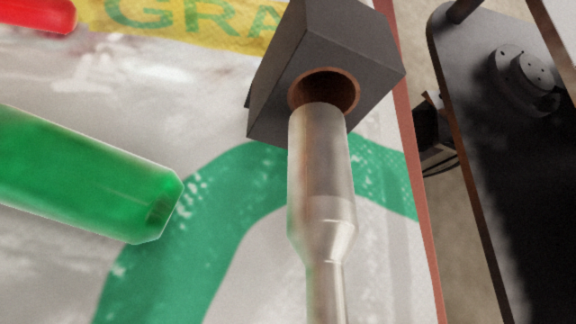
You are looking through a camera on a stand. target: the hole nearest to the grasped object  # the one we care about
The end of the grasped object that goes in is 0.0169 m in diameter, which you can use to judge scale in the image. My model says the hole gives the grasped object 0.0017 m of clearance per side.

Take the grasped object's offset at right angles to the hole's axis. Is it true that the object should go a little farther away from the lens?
No

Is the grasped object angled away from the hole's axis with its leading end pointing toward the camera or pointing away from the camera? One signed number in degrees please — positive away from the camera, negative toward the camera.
1

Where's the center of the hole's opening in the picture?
(323, 97)

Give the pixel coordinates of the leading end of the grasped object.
(316, 122)

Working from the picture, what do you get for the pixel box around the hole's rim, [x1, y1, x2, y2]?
[291, 70, 356, 120]

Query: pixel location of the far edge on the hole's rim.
(324, 120)

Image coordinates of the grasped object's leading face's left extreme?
(288, 124)

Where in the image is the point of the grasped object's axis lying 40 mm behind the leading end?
(324, 252)

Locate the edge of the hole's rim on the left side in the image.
(291, 101)

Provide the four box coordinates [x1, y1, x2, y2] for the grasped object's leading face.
[288, 100, 344, 140]

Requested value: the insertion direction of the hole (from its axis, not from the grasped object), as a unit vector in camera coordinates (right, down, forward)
[0.00, -0.81, 0.58]

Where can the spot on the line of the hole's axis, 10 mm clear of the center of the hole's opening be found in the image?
(325, 120)

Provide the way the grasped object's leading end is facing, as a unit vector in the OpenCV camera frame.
[0.01, -0.80, 0.60]

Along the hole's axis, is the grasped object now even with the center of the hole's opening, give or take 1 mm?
no

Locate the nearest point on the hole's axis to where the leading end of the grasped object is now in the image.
(325, 118)

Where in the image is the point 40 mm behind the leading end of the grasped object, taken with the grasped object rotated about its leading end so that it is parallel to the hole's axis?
(325, 253)
